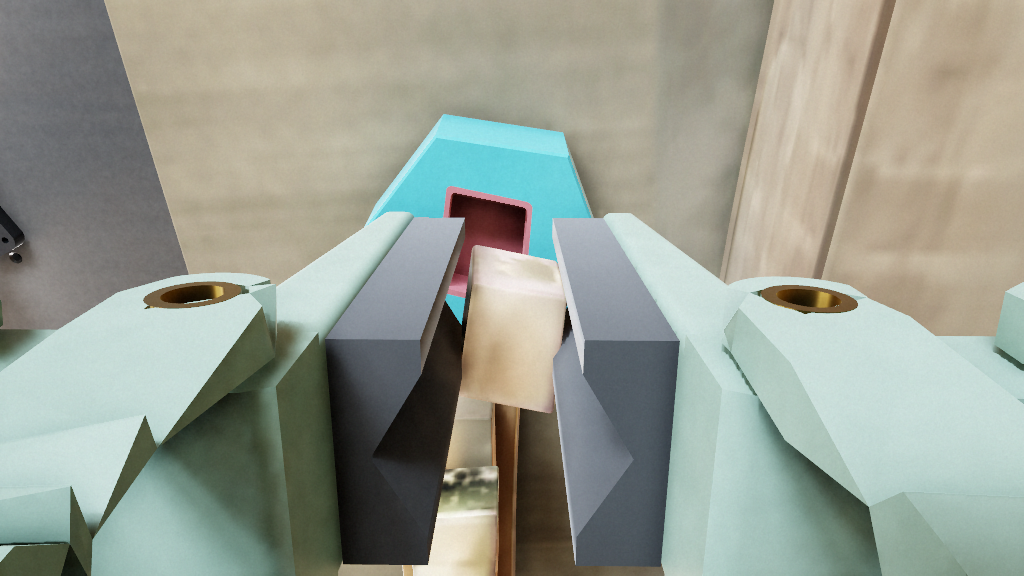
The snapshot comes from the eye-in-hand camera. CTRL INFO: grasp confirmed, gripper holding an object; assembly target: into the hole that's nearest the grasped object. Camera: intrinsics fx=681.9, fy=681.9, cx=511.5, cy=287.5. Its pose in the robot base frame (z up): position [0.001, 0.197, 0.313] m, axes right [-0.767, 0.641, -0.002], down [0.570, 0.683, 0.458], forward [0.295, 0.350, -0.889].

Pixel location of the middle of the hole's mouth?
[486, 251]
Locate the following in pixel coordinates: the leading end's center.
[511, 309]
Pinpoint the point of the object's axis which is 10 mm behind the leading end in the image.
[511, 342]
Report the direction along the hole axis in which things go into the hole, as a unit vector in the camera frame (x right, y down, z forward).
[0.00, -0.46, 0.89]
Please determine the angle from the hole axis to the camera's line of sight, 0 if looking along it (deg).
24 degrees
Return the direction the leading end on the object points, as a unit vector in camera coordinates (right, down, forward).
[0.01, -0.45, 0.89]
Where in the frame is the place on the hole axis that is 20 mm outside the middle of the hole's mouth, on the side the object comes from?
[482, 299]
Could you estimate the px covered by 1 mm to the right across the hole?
5.1
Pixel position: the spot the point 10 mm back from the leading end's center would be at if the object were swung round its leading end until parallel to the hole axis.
[511, 343]
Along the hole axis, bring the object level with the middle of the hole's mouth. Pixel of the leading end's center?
[512, 236]
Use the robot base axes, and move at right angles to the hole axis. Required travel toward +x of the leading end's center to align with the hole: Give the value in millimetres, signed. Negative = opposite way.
+5.8
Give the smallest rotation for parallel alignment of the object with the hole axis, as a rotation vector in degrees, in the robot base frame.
[-1, 0, 0]
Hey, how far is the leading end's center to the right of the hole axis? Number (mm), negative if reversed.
+4.8
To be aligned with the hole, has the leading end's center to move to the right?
no
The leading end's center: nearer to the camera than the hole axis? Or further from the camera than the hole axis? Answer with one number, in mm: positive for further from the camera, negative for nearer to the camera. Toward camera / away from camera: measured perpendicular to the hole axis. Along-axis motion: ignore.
-3.4
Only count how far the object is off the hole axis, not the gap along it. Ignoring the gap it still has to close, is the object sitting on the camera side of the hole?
Yes
